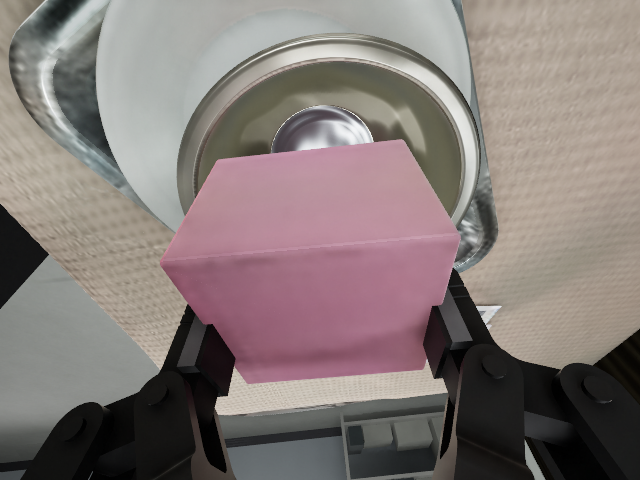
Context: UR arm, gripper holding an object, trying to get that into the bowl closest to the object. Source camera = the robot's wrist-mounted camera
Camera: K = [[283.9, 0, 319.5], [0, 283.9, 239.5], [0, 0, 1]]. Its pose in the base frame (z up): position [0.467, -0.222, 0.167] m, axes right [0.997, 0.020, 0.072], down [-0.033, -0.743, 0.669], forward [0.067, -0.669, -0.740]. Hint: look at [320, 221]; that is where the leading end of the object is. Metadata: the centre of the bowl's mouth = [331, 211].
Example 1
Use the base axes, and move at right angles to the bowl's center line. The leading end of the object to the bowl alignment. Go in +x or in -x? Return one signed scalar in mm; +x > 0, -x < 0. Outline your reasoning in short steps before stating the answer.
Move right ≈ 6.0 mm, along [0.99, 0.15, 0.00]
Move away from the camera ≈ -0.2 mm, along [0.15, -0.99, 0.00]
x: 6.0 × 0.99 + -0.2 × 0.15 = 5.9 mm
So: 5.9
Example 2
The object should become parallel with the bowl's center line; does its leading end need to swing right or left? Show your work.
Leading end at [320, 221]
50 mm back along its center line: [322, 314]
If it were straight, that would be at [331, 314]
The difference has a component of 8.3 px left
At about 3.03 px/mm, that's 8.3 / 3.03 = 2.7 mm
Its rear end leans asin(2.7 / 50) = 3° that way, so its leading end points right
So: Left
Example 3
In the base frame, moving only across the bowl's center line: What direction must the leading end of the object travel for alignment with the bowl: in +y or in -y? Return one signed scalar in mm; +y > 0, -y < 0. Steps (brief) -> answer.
Move right ≈ 6.0 mm, along [0.99, 0.15, 0.00]
Move away from the camera ≈ -0.2 mm, along [0.15, -0.99, 0.00]
y: 6.0 × 0.15 + -0.2 × -0.99 = 1.1 mm
So: 1.1
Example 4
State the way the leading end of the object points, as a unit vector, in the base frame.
[0.06, -0.01, -1.00]
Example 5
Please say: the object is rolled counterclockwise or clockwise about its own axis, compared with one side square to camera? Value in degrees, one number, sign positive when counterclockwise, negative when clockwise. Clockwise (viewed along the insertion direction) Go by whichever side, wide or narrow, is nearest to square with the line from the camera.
6
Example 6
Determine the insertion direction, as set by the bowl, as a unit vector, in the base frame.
[0.00, 0.00, -1.00]
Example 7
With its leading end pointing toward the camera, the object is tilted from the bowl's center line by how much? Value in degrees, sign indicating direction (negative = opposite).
-1
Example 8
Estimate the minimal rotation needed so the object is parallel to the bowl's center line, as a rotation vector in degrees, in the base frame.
[1, 3, 0]
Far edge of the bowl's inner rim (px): [342, 291]
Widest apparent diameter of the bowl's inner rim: 275 px
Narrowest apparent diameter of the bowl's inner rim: 231 px
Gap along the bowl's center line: 5.6 mm
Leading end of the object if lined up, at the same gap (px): [333, 218]
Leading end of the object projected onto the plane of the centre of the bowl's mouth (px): [319, 213]
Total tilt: 3°
